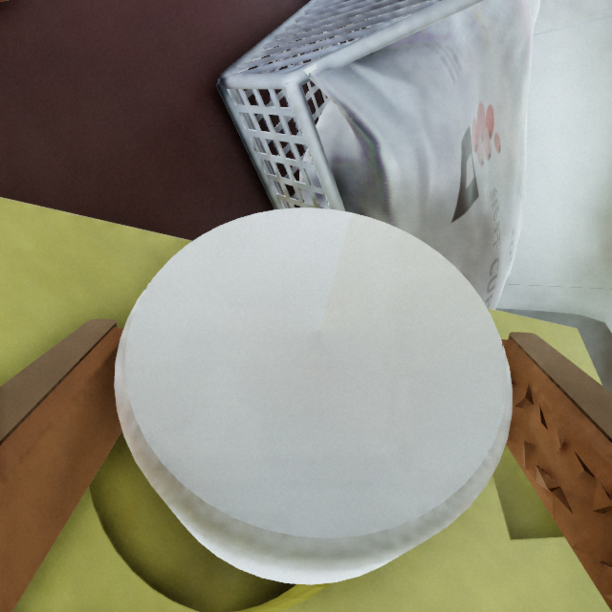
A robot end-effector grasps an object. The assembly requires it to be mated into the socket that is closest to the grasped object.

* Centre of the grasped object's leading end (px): (307,406)
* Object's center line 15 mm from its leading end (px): (314,362)
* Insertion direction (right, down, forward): [-0.42, 0.50, 0.76]
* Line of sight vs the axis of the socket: 24°
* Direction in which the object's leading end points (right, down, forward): [-0.07, 0.60, 0.79]
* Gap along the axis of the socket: 12.3 mm
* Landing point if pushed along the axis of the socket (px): (280,426)
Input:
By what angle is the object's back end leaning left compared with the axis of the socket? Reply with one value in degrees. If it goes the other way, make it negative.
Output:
21
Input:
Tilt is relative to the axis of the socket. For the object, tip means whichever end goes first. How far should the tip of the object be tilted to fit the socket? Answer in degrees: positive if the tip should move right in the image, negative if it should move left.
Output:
-21°
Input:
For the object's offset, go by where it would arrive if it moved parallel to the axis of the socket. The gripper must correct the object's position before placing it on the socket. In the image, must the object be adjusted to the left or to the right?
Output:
To the left
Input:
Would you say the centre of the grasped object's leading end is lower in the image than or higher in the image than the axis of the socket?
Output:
Higher
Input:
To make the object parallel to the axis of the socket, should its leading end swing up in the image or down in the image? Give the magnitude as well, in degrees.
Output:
4° up
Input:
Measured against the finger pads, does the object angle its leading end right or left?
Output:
Left
